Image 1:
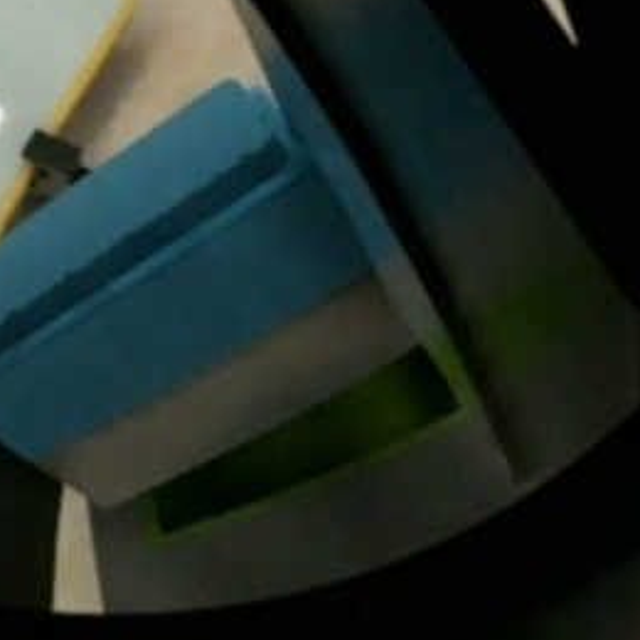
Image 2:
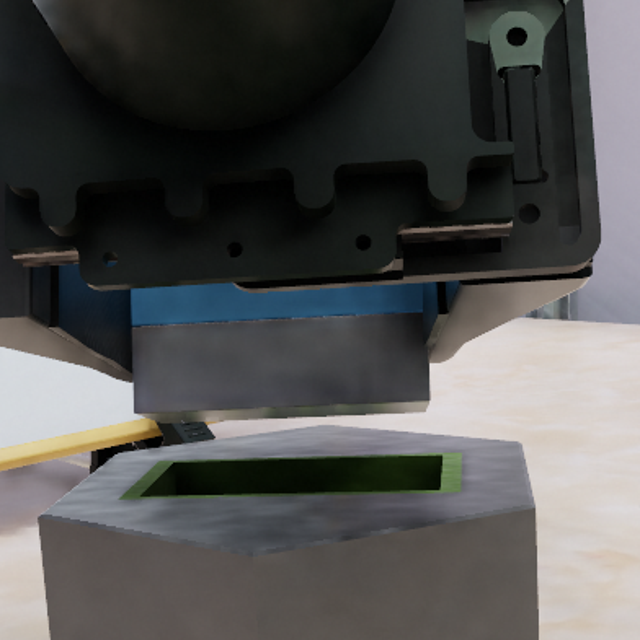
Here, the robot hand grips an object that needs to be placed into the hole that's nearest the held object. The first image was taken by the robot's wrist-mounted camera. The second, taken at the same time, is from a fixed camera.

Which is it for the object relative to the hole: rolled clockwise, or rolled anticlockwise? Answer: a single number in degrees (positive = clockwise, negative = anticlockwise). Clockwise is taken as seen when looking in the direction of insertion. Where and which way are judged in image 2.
-4

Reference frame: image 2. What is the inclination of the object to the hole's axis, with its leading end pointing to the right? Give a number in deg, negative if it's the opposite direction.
-1

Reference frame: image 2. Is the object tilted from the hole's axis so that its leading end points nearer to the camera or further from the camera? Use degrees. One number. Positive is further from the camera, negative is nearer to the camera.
-15

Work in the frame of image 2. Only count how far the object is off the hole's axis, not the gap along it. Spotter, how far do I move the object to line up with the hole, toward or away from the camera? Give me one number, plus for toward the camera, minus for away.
+4.6 mm

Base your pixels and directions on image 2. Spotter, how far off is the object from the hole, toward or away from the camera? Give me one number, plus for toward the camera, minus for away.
-4.6 mm

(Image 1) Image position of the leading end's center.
(235,373)

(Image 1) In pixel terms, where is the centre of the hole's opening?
(279,408)

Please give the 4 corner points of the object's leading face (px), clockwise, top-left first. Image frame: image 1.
(100,389), (354,236), (422,343), (104,510)

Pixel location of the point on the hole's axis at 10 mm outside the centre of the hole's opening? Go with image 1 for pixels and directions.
(259,393)

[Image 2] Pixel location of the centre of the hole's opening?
(296,475)

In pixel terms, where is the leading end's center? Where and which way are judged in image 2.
(286,413)

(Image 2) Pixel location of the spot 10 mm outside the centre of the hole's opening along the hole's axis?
(293,431)

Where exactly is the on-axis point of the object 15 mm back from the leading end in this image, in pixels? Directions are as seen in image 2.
(283,347)

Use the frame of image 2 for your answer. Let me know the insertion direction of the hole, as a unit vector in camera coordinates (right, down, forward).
[0.07, 0.98, 0.18]

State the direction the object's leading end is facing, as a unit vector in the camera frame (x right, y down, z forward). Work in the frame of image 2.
[0.03, 1.00, -0.08]

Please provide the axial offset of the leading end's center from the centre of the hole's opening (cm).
1.34

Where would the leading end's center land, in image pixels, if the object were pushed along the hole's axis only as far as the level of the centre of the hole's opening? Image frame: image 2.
(289,470)

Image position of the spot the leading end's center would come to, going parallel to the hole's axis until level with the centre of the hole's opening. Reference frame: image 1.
(264,394)

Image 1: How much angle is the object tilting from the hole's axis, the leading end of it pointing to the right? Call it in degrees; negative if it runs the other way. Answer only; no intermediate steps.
4

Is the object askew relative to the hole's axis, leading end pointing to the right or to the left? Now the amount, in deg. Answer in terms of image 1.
4° right
